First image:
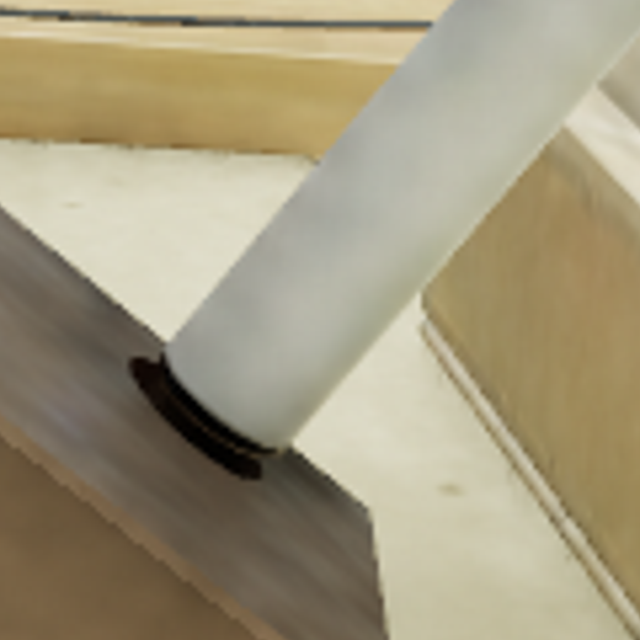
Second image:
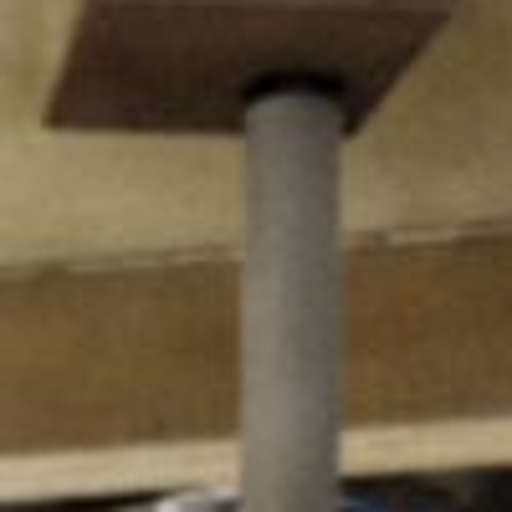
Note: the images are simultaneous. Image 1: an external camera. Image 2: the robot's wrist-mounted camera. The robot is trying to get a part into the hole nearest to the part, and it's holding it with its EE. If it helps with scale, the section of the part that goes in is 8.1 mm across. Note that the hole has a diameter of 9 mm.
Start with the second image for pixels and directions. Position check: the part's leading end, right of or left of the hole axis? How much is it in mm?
0.0 mm

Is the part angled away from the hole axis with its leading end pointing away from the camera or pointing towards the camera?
away

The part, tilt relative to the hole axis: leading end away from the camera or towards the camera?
away
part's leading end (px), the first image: x=214, y=412
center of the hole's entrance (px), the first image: x=196, y=418
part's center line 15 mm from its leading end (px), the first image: x=397, y=194
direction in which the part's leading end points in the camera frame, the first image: [-0.65, 0.73, 0.18]
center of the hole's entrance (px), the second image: x=293, y=89
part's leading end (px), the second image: x=293, y=100
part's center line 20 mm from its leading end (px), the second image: x=291, y=323
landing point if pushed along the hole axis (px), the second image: x=293, y=91
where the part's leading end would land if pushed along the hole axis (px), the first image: x=203, y=423
